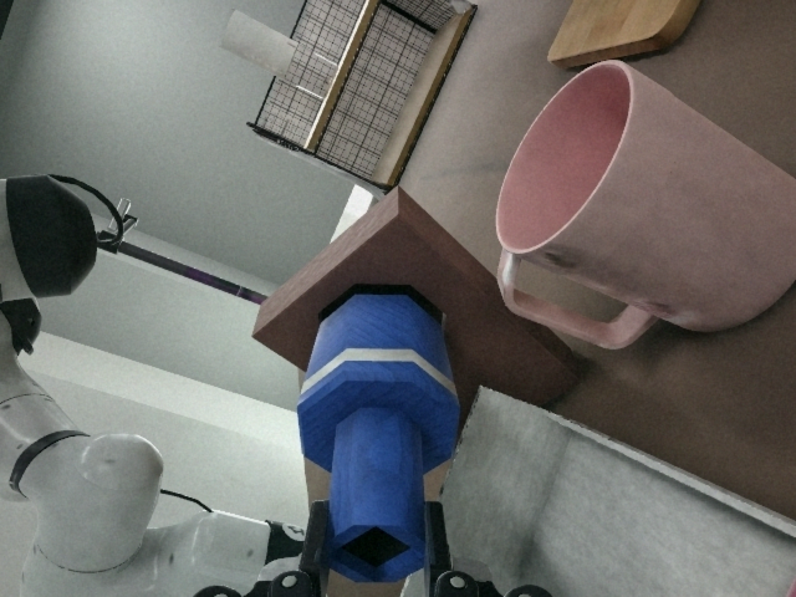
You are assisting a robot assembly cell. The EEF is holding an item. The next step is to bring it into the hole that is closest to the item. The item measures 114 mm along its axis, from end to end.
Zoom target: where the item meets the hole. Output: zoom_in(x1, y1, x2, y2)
zoom_in(120, 117, 600, 597)
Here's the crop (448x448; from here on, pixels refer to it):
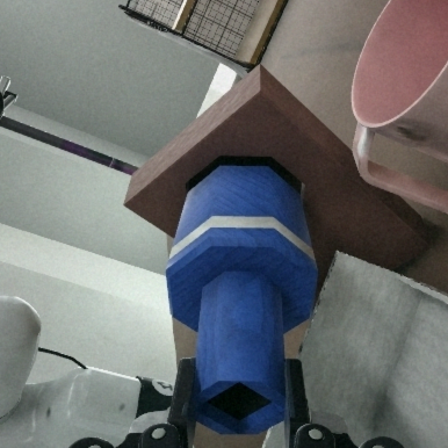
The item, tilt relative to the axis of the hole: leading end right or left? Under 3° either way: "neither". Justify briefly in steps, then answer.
Leading end at (243, 210)
50 mm back along its center line: (242, 278)
If it were straight, that would be at (241, 284)
The difference has a component of 0.2 px right
At about 2.16 px/mm, that's 0.2 / 2.16 = 0.1 mm
Its back end leans asin(0.1 / 50) = 0° that way
Answer: neither
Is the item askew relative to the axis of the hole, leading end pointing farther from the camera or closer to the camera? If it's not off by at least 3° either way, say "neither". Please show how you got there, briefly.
If it were straight, the item would be seen about 43° from end-on
It's seen about 39° from end-on
Its back end leans 43 - 39 = 4° closer to the camera, so its leading end points farther from the camera
Answer: Farther
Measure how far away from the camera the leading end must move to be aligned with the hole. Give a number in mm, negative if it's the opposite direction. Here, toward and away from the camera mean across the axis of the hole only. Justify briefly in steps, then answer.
Leading end at (243, 210), hole at (245, 202)
Gap along the axis ≈ 3.4 mm
Pushed straight in, it lands at (243, 206)
Its miss has a component of 4.4 px farther from the camera
Scale that way ≈ 1.36 px/mm
Offset = 4.4 / 1.36 = 3.2 mm
Answer: -3.2
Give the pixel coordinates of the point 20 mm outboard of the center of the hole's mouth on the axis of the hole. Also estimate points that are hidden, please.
(244, 228)
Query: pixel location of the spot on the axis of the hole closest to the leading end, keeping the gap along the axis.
(245, 206)
